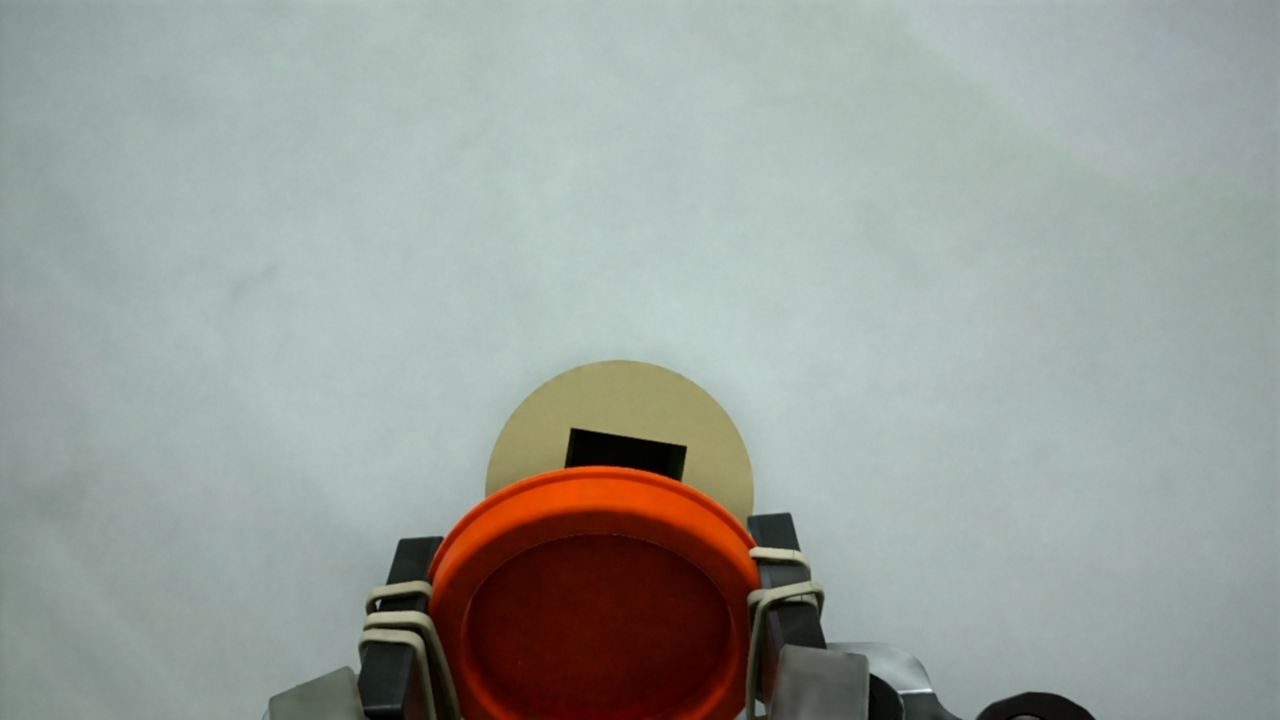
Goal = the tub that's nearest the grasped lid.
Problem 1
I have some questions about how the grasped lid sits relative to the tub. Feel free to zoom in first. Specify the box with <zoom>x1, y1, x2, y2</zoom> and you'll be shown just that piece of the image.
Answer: <zoom>420, 130, 1010, 720</zoom>
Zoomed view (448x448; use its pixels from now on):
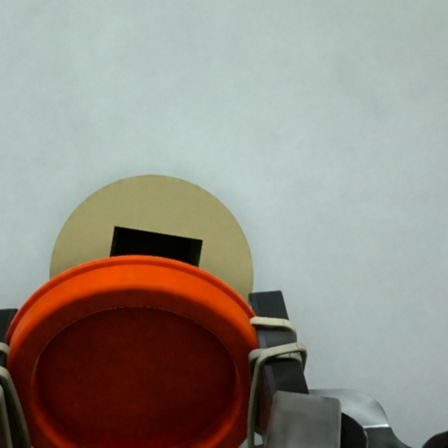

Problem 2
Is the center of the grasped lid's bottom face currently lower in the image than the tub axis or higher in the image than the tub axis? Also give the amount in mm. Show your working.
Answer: Leading end at (136, 367), tub at (151, 276)
Gap along the axis ≈ 27.0 mm
Pushed straight on, it lands at (137, 340)
Its miss has a component of 63.3 px down in the image
Scale that way ≈ 4.41 px/mm
Offset = 63.3 / 4.41 = 14.4 mm
So: Lower, 14.4 mm

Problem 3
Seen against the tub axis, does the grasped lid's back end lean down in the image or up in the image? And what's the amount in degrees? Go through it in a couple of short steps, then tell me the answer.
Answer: Leading end at (136, 367)
10 mm back along its center line: (135, 403)
If it were straight, that would be at (135, 380)
The difference has a component of 24.5 px down in the image
At about 5.44 px/mm, that's 24.5 / 5.44 = 4.5 mm
Its back end leans asin(4.5 / 10) = 27° that way, so its leading end points up in the image
So: Down, 27°

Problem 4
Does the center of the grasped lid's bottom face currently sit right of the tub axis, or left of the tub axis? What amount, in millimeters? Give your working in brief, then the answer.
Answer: Leading end at (136, 367), tub at (151, 276)
Gap along the axis ≈ 27.0 mm
Pushed straight on, it lands at (137, 340)
Its miss has a component of 13.9 px left
Scale that way ≈ 4.41 px/mm
Offset = 13.9 / 4.41 = 3.2 mm
So: Left, 3.2 mm
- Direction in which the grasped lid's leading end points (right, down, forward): [-0.01, -0.45, 0.89]
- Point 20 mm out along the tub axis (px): (152, 288)
